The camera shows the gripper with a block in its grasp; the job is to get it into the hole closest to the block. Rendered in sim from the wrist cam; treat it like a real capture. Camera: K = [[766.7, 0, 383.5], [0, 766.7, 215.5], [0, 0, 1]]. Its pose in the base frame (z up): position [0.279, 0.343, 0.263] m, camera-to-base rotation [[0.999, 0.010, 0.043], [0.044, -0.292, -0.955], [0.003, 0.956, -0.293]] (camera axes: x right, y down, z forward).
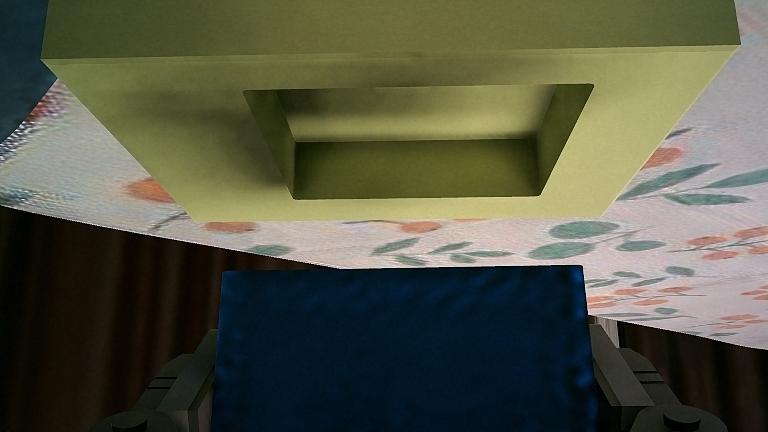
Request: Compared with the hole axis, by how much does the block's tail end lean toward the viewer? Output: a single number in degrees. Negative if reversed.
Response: 5

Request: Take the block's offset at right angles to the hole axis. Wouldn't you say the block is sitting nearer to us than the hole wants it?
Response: No

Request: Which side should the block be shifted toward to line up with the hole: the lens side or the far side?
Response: the lens side

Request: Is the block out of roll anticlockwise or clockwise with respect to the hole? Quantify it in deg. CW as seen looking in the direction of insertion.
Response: 0°

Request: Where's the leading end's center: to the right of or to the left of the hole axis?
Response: Left

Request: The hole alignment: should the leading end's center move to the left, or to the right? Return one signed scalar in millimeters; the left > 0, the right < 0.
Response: -3.2

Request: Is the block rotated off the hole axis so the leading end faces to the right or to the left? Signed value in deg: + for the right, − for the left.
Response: 0

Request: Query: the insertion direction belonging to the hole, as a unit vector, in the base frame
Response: [0.00, 0.00, -1.00]

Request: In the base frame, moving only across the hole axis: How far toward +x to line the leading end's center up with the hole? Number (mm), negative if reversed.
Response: 3.0

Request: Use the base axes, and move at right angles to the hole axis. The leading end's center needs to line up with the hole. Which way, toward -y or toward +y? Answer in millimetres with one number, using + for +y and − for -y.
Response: 3.2

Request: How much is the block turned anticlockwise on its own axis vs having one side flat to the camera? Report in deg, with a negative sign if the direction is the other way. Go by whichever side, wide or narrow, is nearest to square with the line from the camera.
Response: 1

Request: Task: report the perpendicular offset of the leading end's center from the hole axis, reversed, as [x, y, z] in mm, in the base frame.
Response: [3.0, 3.2, 0.0]
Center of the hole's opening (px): [416, 152]
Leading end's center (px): [403, 315]
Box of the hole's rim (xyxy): [241, 83, 596, 199]
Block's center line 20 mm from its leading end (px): [405, 411]
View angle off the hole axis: 68°
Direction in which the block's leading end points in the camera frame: [-0.01, -0.92, 0.38]
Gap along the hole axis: 35.8 mm
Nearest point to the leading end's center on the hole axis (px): [419, 312]
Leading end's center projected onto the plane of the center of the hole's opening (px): [402, 157]
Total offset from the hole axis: 4.4 mm
